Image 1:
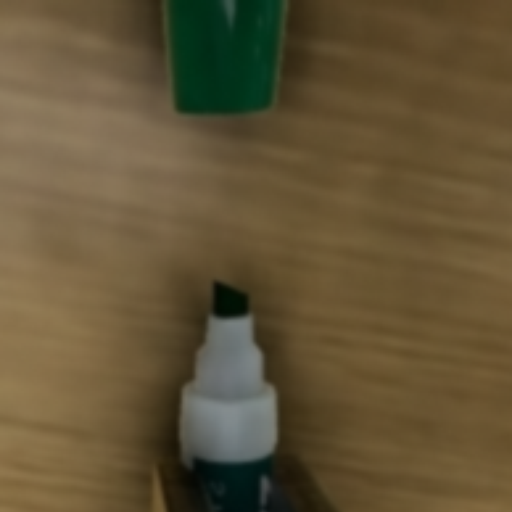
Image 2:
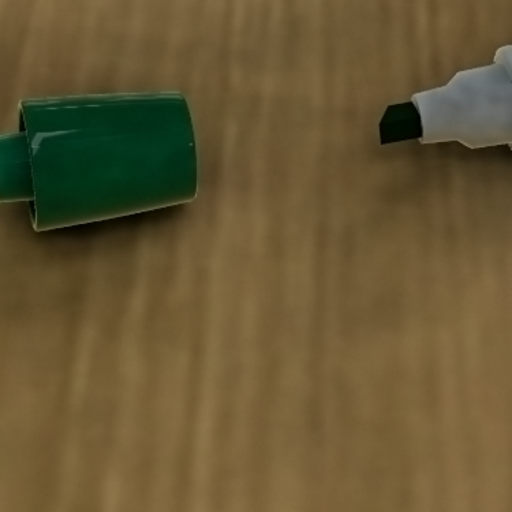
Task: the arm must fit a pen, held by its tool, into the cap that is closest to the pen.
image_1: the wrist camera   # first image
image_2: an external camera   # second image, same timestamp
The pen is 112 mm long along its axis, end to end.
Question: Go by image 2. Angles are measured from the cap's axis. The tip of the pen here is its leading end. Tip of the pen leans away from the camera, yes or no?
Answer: Yes
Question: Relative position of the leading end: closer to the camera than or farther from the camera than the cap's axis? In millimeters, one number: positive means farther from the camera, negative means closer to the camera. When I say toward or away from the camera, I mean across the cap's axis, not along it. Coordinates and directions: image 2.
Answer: +2.4
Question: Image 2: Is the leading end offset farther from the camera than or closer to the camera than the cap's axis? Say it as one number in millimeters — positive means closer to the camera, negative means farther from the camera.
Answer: -2.4
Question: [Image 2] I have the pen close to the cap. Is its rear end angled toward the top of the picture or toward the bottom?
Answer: Top
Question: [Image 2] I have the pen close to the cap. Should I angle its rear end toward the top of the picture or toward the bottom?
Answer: Bottom
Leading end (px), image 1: (225, 280)
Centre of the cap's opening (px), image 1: (223, 109)
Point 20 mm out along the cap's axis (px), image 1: (221, 237)
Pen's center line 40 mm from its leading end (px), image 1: (221, 496)
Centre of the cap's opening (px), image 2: (187, 145)
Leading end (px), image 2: (377, 129)
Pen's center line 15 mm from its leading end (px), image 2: (480, 110)
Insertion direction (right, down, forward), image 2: [-0.99, 0.12, -0.05]
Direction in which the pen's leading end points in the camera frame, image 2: [-0.98, 0.18, 0.03]
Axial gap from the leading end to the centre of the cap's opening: 27.9 mm
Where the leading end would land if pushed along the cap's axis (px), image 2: (186, 153)
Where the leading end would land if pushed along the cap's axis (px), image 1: (227, 107)
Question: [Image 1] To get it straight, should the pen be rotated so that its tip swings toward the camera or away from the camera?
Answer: Toward the camera
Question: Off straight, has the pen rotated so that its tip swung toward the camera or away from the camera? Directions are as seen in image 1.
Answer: Away from the camera
